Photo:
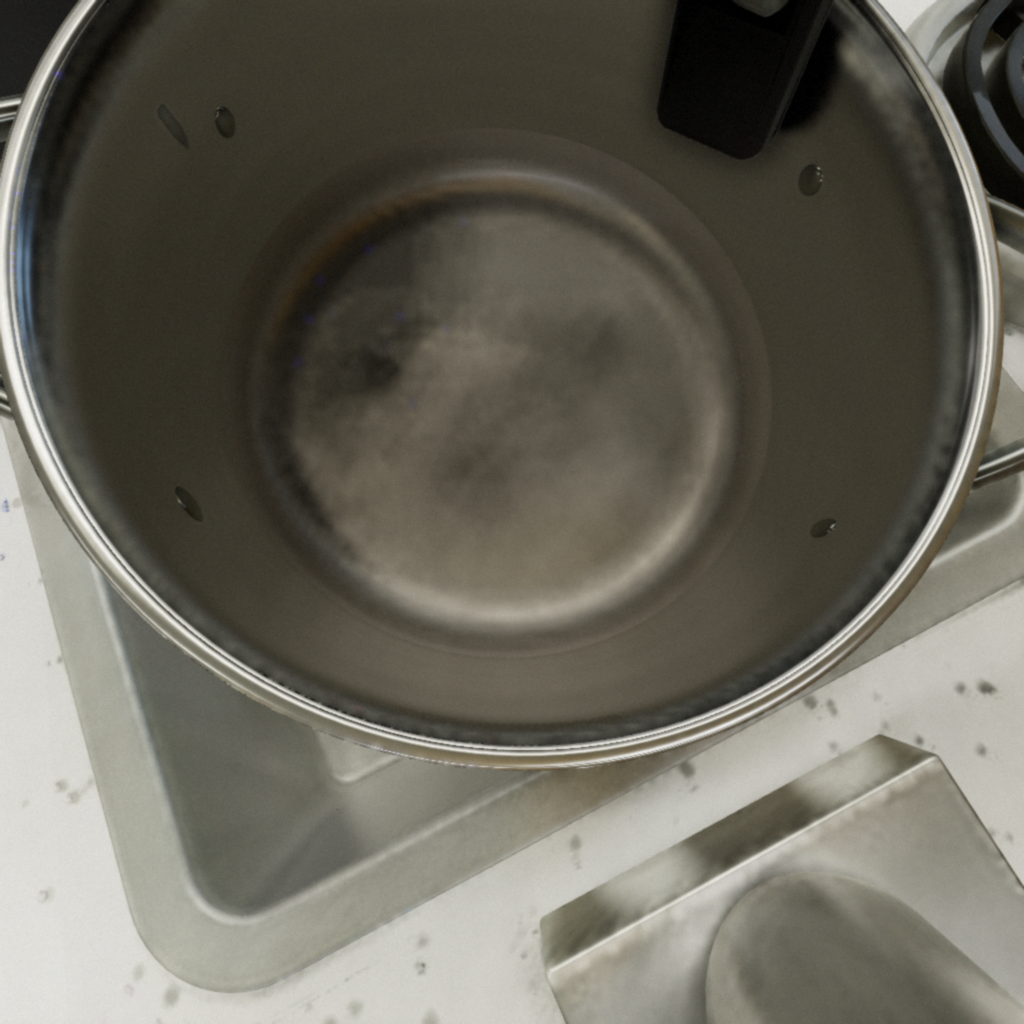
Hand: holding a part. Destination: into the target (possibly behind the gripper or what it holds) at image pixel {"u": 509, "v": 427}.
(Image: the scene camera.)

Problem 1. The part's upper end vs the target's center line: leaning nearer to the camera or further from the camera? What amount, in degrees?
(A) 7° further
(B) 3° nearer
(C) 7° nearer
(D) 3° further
C
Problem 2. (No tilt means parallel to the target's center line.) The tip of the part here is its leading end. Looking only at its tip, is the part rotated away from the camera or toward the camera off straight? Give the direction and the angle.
Away from the camera, 7°
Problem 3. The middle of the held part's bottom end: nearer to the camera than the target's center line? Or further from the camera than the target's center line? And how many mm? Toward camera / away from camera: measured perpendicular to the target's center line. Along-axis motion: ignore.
1.1 mm further
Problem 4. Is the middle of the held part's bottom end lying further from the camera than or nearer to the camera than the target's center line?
Further
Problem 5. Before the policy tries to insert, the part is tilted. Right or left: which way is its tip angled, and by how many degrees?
Left, 6 degrees
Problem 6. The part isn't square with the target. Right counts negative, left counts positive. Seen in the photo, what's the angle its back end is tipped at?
-6°
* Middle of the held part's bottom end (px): (504, 400)
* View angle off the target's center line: 23°
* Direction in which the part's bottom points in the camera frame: [-0.09, 0.13, 0.99]
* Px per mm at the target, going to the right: 3.7
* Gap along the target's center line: 14.2 mm
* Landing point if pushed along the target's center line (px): (506, 423)
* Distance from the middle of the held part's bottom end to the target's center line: 1.4 mm
